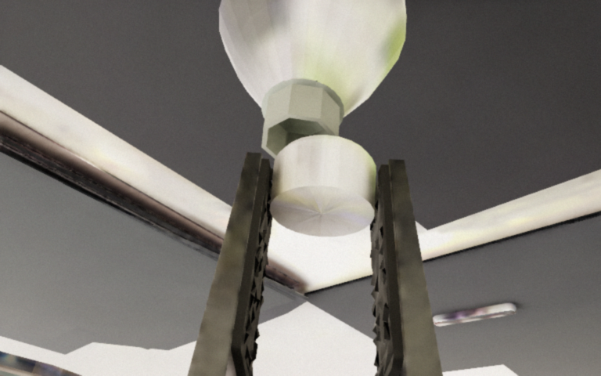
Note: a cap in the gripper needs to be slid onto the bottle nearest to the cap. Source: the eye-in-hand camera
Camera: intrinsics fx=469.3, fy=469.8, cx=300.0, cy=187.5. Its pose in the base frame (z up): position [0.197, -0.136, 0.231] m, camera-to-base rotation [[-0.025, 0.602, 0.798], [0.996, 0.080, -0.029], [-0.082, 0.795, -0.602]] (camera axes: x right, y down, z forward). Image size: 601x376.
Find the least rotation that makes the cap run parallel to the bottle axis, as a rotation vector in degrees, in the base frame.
[0, -5, 0]
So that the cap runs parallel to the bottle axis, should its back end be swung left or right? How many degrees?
0 degrees
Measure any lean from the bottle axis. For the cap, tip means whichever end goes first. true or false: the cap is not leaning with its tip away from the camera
true
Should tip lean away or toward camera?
away
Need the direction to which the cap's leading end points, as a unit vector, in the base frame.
[-0.09, 0.00, -1.00]
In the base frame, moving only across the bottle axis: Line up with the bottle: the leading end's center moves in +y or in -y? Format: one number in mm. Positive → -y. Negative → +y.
7.9
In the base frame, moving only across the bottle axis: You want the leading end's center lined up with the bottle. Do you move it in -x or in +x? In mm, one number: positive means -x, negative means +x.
-0.1
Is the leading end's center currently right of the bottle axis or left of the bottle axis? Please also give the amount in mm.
7.9 mm right
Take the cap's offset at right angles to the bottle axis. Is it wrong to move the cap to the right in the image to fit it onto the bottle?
Yes
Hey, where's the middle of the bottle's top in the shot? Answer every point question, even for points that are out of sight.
(299, 142)
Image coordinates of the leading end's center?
(324, 163)
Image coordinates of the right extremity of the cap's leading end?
(373, 167)
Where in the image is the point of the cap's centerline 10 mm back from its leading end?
(322, 193)
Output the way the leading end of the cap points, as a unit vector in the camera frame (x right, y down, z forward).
[0.08, -0.85, 0.53]
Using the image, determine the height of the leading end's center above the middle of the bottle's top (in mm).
7.4
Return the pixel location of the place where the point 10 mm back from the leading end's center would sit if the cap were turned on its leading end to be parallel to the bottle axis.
(323, 191)
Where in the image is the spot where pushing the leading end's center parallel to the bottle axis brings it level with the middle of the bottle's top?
(326, 144)
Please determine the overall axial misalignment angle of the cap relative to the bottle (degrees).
5
